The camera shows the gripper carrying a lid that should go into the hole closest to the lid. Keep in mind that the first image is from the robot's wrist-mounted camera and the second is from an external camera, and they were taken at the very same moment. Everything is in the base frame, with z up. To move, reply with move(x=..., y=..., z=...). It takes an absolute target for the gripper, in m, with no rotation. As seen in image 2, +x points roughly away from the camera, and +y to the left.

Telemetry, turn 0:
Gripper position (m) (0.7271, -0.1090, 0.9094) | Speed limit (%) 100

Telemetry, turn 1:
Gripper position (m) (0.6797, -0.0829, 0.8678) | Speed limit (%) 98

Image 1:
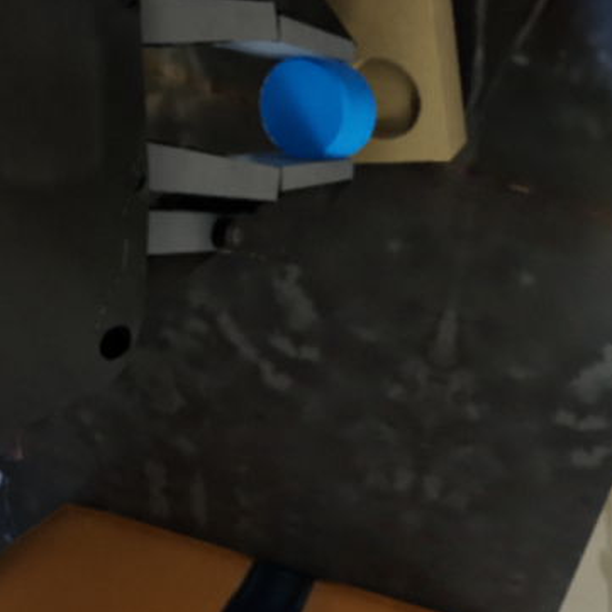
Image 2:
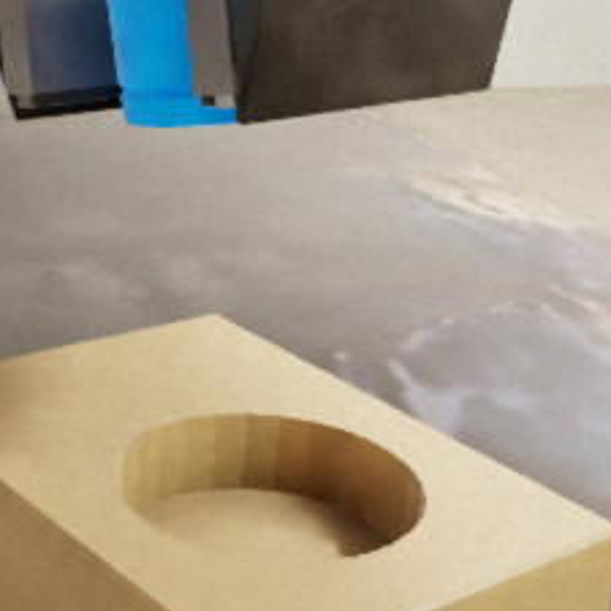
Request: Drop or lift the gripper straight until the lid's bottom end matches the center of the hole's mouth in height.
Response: move(x=0.6797, y=-0.0829, z=0.8295)

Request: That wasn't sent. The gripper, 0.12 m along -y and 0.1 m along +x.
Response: move(x=0.7797, y=-0.2029, z=0.8678)

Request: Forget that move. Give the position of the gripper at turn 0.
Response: (0.7271, -0.1090, 0.9094)
